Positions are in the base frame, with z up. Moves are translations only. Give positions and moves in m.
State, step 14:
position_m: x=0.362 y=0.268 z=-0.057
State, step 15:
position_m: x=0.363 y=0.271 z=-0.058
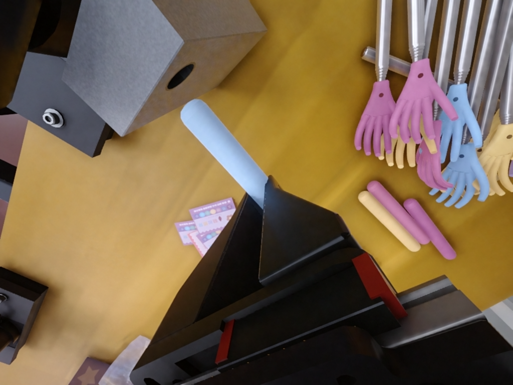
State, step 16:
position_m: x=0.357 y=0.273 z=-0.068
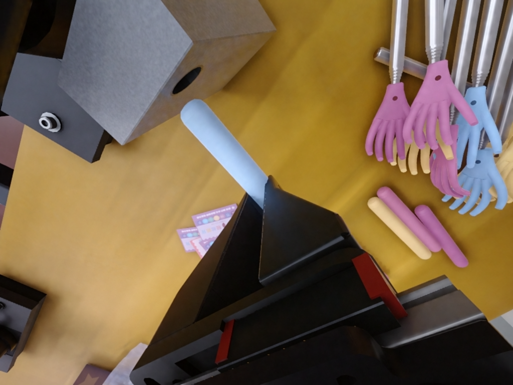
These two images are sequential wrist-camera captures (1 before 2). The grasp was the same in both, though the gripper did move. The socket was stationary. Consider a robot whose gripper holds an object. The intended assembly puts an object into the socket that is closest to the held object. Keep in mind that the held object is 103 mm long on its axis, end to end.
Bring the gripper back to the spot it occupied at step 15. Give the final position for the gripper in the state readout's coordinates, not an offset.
x=0.363 y=0.271 z=-0.058
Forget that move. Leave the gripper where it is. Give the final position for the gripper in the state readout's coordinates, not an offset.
x=0.357 y=0.273 z=-0.068
